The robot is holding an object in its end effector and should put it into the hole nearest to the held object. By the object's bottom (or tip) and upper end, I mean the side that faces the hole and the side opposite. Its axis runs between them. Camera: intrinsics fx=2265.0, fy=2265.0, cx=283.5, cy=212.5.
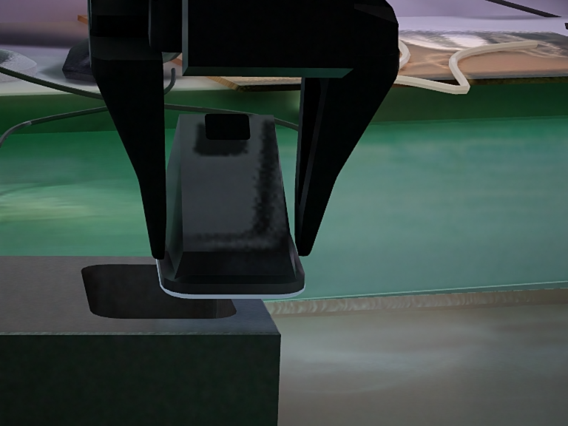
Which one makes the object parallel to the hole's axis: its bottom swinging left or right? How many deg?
0 degrees
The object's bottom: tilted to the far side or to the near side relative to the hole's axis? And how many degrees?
5 degrees to the far side
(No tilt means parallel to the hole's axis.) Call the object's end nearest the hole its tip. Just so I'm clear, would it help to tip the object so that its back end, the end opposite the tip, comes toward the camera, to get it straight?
No
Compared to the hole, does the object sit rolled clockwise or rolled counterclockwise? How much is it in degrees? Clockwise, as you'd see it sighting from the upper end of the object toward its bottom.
2 degrees clockwise
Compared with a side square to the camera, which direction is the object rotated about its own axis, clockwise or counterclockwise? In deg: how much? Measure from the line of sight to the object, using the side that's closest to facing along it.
5 degrees counterclockwise
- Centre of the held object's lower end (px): (225, 263)
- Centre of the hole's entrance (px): (156, 290)
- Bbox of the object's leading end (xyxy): [150, 229, 308, 300]
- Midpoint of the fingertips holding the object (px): (230, 251)
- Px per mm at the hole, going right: 3.2
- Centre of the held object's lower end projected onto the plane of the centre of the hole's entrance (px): (225, 292)
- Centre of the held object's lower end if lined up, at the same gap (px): (157, 260)
